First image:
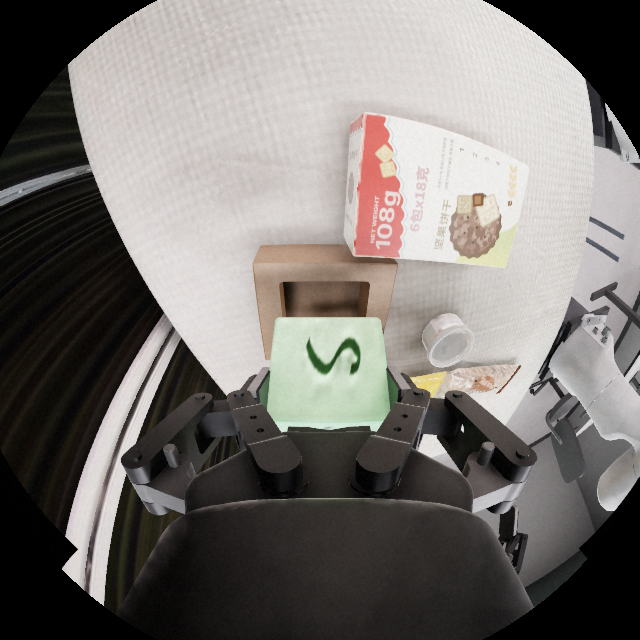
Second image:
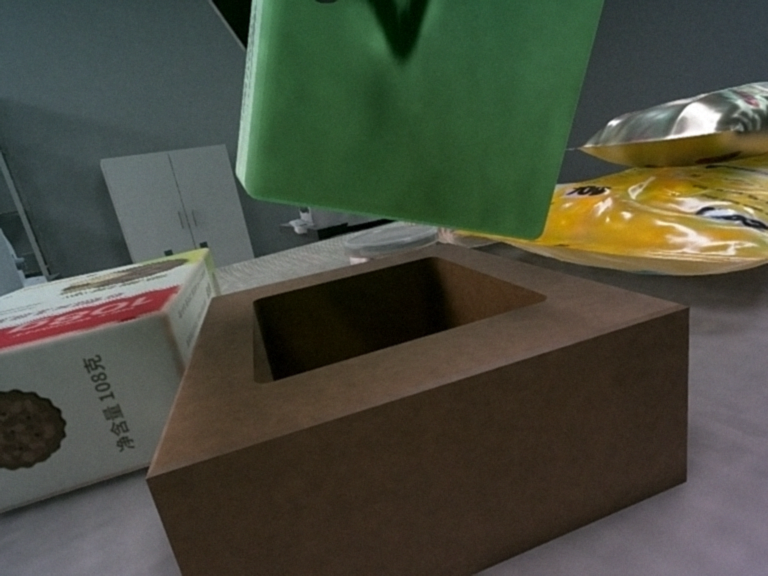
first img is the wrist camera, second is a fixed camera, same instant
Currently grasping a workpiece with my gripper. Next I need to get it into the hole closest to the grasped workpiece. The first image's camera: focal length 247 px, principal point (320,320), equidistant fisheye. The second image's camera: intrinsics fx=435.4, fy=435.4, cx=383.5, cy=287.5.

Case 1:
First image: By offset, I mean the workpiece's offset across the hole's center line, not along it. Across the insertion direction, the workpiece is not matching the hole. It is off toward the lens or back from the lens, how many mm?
Back from the lens, 3 mm.
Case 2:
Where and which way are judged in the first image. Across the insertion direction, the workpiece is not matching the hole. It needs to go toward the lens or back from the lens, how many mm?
Toward the lens, 3 mm.
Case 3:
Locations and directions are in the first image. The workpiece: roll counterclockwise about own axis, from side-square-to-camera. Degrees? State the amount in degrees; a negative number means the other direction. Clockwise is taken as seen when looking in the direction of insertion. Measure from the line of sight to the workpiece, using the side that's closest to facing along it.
-1
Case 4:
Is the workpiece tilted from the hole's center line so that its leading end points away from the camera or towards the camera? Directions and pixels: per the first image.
towards
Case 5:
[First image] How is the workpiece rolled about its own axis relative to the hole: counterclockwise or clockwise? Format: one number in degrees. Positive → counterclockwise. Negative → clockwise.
3
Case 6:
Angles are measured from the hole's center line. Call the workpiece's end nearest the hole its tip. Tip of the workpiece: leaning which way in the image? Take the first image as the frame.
Right
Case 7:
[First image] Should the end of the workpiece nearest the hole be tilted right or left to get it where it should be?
left
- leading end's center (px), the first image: (328,341)
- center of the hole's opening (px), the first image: (324,317)
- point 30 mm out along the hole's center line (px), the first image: (328,341)
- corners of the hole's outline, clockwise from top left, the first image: (279,281), (372,281), (361,347), (284,348)
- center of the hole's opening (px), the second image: (374,299)
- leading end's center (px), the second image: (367,206)
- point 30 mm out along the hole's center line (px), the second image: (355,196)
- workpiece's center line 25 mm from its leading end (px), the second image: (382,113)
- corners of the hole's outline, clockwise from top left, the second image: (252,299), (434,255), (558,299), (253,386)
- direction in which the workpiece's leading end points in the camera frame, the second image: [-0.18, 0.96, 0.23]
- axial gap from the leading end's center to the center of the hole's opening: 27 mm
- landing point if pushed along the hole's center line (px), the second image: (383,296)
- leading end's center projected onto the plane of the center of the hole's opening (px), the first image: (325,320)
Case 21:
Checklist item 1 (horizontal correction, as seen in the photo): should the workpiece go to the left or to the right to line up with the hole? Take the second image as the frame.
Left
